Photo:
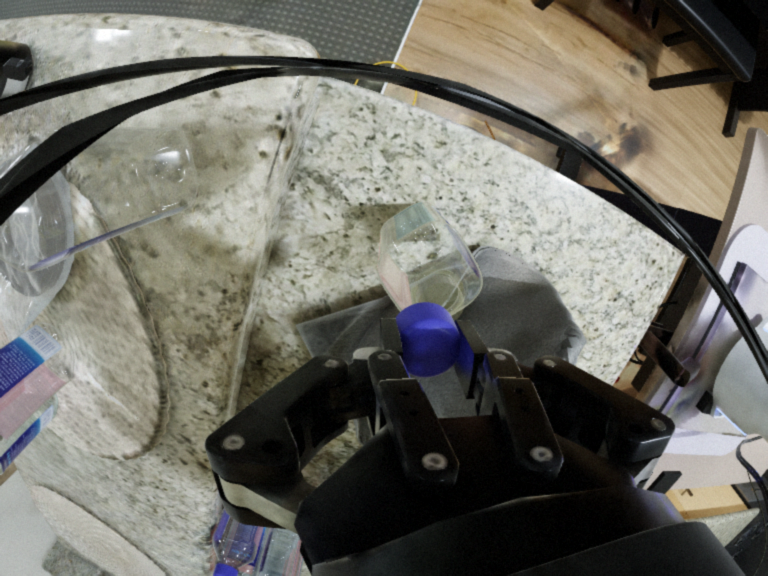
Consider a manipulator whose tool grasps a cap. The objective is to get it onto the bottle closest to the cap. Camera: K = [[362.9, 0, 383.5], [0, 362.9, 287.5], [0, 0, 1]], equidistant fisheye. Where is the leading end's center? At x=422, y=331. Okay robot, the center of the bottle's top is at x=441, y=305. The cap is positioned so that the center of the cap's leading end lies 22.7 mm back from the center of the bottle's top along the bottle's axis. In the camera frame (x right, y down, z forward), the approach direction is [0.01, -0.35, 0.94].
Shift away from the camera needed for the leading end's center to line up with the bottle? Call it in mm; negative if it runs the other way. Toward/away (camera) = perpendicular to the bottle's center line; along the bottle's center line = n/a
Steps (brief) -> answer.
Leading end at x=422, y=331, bottle at x=441, y=305
Gap along the axis ≈ 22.7 mm
Pushed straight on, it lands at x=419, y=312
Its miss has a component of 1.3 px farther from the camera
Scale that way ≈ 1.68 px/mm
Offset = 1.3 / 1.68 = 0.8 mm
=> -0.8

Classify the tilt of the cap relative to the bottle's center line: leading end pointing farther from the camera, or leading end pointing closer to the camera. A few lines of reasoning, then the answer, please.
If it were straight, the cap would be seen about 28° from end-on
It's seen about 30° from end-on
Its rear end leans 30 - 28 = 2° farther from the camera, so its leading end points closer to the camera
=> Closer
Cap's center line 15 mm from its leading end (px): x=427, y=347
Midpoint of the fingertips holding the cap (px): x=423, y=337
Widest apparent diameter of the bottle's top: 47 px
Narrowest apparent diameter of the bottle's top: 42 px
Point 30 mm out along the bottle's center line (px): x=449, y=330
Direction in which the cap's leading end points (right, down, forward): [-0.06, -0.37, 0.93]
